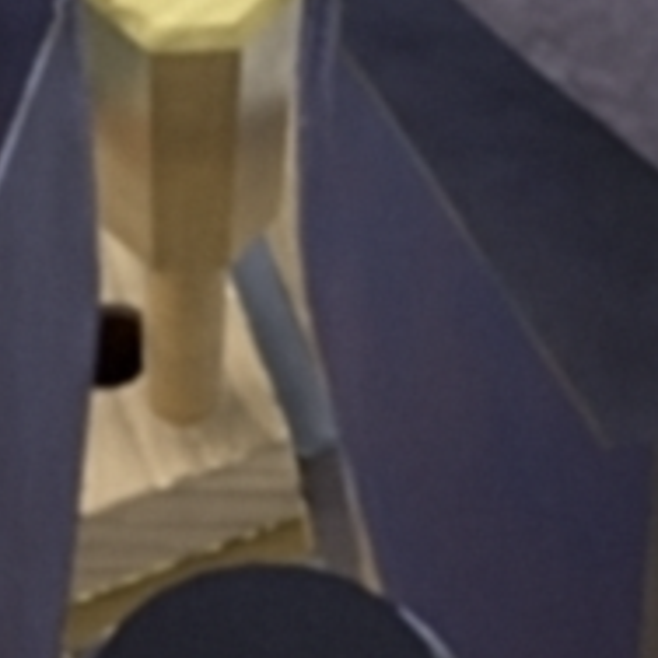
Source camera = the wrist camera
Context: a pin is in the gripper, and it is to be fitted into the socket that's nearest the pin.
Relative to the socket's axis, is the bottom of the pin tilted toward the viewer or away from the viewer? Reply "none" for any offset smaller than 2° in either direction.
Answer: away
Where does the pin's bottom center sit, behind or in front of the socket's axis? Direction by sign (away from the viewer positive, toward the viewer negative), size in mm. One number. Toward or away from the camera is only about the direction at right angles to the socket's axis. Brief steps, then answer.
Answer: Bottom at (183, 393), socket at (110, 345)
Gap along the axis ≈ 1.9 mm
Pushed straight in, it lands at (186, 405)
Its miss has a component of 81.2 px toward the viewer
Scale that way ≈ 11.29 px/mm
Offset = 81.2 / 11.29 = 7.2 mm
Answer: -7.2
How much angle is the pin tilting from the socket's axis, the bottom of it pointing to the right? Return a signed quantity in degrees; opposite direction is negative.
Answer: -5
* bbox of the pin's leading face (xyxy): [144, 355, 221, 432]
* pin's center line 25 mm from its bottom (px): (185, 281)
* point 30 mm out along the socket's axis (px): (45, 127)
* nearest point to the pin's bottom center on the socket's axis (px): (106, 332)
